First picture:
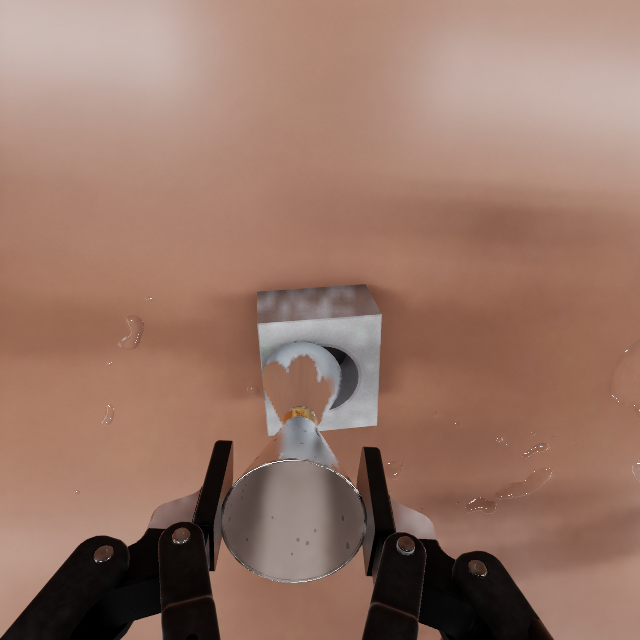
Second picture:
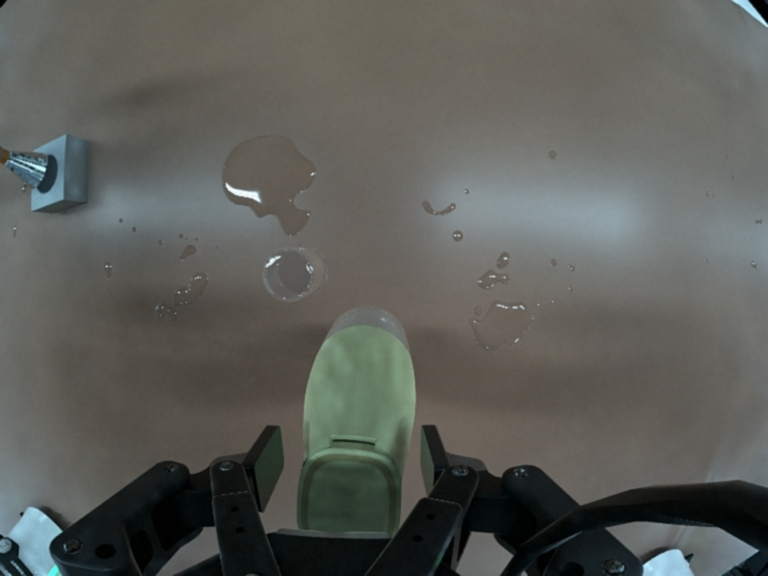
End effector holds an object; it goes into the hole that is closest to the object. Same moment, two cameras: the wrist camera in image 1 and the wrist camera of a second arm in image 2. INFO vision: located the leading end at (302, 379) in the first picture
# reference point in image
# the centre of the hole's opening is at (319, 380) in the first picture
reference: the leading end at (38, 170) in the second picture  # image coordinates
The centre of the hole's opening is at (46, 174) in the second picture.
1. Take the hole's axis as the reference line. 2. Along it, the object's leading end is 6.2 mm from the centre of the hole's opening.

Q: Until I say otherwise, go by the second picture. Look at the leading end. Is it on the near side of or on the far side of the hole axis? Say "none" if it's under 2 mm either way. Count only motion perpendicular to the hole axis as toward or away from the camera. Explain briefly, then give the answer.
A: The second picture: leading end at (38, 170), hole at (46, 174)
The first picture: leading end at (302, 379), hole at (319, 380)
Let g be the gap along the axis, d the offset away from the second picture's camera, and s the offset downward in the second picture
s ≈ -1.9 mm
In the second picture it looks 11.9 mm out along the axis: 0.8 g + 0.6 d = 11.9
In the first picture it looks -9.4 mm across the axis (right is positive): -0.88 d - 0.48 s = -9.4
Solving: g = 6.1 mm, d = 11.7 mm
Final answer: far side

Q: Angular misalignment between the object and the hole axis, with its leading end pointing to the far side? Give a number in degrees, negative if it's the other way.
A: -10

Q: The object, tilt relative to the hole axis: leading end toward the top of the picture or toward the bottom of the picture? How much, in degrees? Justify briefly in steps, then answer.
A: Leading end at (38, 170)
50 mm back along its center line: (6, 157)
If it were straight, that would be at (6, 165)
The difference has a component of 7.1 px toward the top of the picture
At about 0.94 px/mm, that's 7.1 / 0.94 = 7.6 mm
Its tail end leans asin(7.6 / 50) = 9° that way, so its leading end points toward the bottom of the picture
Final answer: down, 9 degrees

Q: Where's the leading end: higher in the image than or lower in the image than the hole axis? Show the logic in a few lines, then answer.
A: Leading end at (38, 170), hole at (46, 174)
Gap along the axis ≈ 6.2 mm
Pushed straight in, it lands at (41, 171)
Its miss has a component of 1.6 px toward the top of the picture
Scale that way ≈ 0.86 px/mm
Offset = 1.6 / 0.86 = 1.9 mm
Final answer: higher
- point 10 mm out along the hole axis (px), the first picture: (321, 390)
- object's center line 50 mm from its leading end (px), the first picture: (299, 423)
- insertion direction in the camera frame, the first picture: [-0.12, -0.46, 0.88]
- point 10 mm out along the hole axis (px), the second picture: (40, 173)
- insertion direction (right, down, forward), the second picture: [-0.01, -0.10, 0.99]
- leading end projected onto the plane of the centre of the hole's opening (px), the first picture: (301, 373)

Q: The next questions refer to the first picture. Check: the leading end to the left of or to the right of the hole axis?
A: left
